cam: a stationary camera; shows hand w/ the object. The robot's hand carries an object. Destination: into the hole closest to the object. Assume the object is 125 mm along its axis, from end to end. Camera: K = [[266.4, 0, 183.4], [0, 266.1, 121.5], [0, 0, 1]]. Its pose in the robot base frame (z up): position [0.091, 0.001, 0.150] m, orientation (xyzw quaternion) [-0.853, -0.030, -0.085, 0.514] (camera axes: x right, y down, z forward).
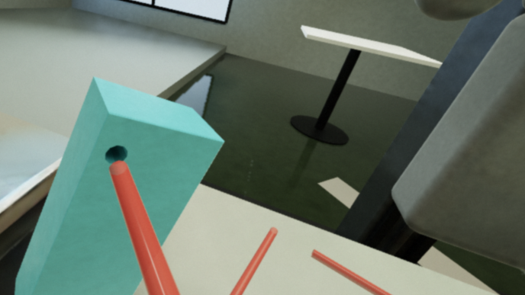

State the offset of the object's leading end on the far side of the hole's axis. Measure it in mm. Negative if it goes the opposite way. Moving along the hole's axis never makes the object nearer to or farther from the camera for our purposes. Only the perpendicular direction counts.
2
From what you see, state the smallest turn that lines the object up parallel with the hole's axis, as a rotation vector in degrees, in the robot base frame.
[-1, 0, -1]
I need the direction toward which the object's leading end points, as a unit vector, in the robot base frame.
[-0.39, 0.92, 0.02]
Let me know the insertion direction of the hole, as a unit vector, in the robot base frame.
[-0.38, 0.92, 0.00]
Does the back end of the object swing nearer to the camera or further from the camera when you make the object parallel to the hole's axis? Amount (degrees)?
nearer, 1 degree
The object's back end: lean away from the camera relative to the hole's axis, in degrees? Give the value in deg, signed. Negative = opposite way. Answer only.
1
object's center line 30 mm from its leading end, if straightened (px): [149, 256]
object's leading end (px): [118, 167]
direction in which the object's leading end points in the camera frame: [-0.42, -0.51, 0.75]
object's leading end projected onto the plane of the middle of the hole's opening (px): [115, 161]
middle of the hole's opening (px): [116, 154]
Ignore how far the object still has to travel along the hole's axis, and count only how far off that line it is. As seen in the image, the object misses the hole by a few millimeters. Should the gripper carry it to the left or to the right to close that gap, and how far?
To the right, 1 mm
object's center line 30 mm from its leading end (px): [150, 257]
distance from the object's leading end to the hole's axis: 2 mm
